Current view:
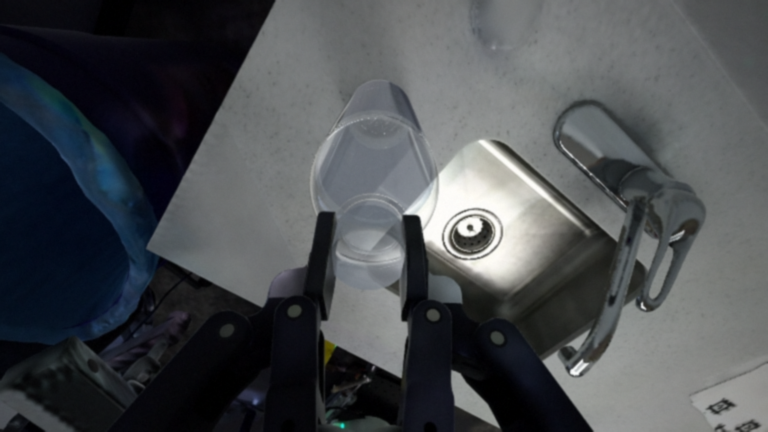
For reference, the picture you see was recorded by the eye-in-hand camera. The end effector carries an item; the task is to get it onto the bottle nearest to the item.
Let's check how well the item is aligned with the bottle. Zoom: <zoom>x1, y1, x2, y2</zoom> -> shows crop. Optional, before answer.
<zoom>310, 130, 460, 280</zoom>
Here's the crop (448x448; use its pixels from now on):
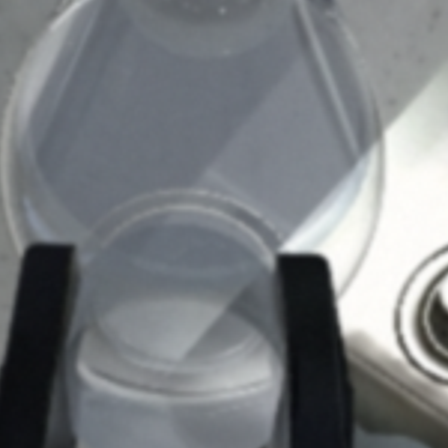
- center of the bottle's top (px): (183, 302)
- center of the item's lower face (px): (177, 316)
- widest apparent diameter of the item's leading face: 209 px
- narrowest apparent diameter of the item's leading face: 174 px
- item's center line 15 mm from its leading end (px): (174, 380)
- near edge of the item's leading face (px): (184, 224)
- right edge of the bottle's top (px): (300, 310)
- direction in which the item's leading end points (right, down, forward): [-0.01, -0.50, 0.87]
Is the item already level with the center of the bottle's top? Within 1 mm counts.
yes
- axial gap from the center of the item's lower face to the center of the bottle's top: 0.9 mm
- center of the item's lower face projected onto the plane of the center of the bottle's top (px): (177, 312)
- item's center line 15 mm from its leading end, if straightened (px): (173, 377)
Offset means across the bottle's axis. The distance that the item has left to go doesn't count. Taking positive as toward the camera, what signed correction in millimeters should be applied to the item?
+1.8 mm
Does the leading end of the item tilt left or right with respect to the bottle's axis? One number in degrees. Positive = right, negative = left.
-1
